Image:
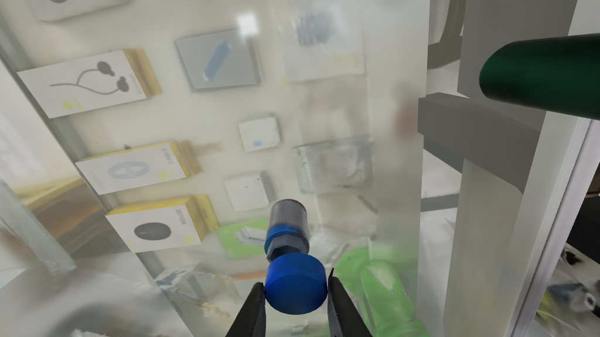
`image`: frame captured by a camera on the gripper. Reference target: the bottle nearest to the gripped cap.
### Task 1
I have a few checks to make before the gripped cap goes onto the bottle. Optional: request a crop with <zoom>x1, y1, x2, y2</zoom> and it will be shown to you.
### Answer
<zoom>230, 207, 360, 337</zoom>
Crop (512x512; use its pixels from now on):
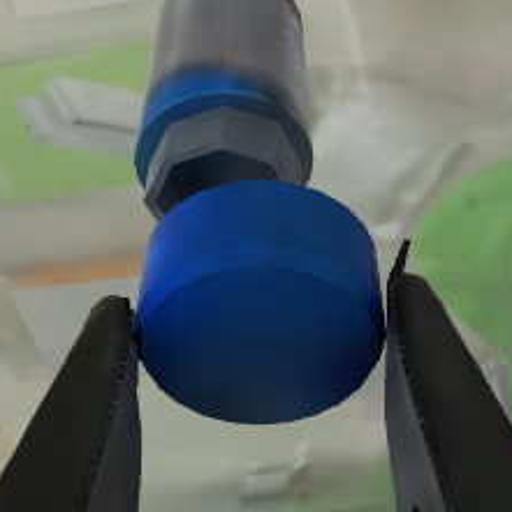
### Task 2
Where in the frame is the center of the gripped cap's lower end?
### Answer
(260, 267)
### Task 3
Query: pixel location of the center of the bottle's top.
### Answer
(222, 200)
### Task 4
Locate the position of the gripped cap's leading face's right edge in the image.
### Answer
(377, 268)
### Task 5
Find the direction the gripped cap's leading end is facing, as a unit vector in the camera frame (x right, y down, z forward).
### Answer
[-0.01, -0.42, 0.91]
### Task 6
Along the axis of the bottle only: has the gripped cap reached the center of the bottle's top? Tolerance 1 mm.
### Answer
No
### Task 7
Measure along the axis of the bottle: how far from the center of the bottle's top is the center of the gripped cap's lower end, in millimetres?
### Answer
17 mm
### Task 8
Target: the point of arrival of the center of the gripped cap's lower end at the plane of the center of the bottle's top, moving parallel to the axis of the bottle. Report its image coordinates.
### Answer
(259, 155)
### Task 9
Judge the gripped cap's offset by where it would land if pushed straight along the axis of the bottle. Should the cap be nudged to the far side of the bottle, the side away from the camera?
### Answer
Yes
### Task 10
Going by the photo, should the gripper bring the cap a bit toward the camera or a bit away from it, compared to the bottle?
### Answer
A bit away from the camera, 8 mm.
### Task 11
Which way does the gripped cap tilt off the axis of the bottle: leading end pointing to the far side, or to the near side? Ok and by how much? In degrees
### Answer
1 degree to the far side
